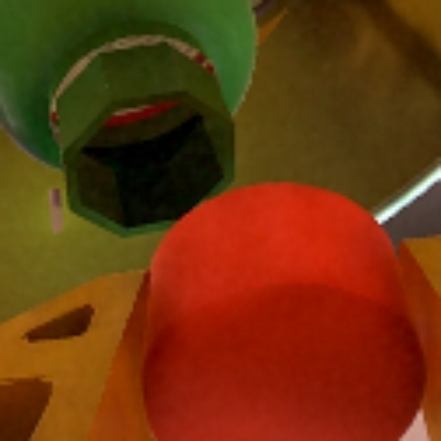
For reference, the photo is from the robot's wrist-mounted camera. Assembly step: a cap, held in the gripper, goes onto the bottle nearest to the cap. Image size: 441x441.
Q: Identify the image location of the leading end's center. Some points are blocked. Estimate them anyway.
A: [273, 282]
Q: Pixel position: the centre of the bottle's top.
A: [151, 167]
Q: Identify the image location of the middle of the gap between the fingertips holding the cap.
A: [279, 296]
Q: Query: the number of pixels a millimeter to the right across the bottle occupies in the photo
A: 8.5
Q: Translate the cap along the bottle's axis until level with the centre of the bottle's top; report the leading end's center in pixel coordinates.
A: [233, 181]
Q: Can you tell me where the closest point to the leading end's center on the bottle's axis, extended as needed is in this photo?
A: [180, 270]
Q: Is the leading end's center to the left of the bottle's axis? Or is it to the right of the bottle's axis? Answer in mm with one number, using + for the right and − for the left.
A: 8.9
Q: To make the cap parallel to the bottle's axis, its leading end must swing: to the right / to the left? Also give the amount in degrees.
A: 12 degrees left
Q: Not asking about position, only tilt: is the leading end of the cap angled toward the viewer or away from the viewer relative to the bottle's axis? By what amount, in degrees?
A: 6 degrees away
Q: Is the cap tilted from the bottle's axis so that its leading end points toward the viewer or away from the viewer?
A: away
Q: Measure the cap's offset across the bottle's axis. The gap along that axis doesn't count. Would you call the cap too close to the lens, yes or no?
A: No
